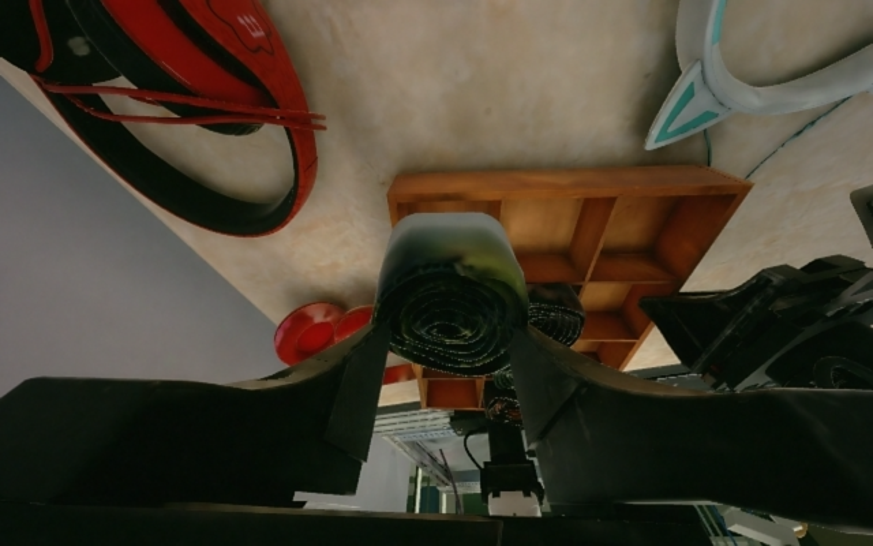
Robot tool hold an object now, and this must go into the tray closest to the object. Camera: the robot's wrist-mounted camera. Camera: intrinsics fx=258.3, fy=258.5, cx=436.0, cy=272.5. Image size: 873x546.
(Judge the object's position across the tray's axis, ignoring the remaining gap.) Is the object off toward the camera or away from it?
toward

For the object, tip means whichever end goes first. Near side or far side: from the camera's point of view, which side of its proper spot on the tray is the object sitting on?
Near side

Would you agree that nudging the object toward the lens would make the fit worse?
Yes
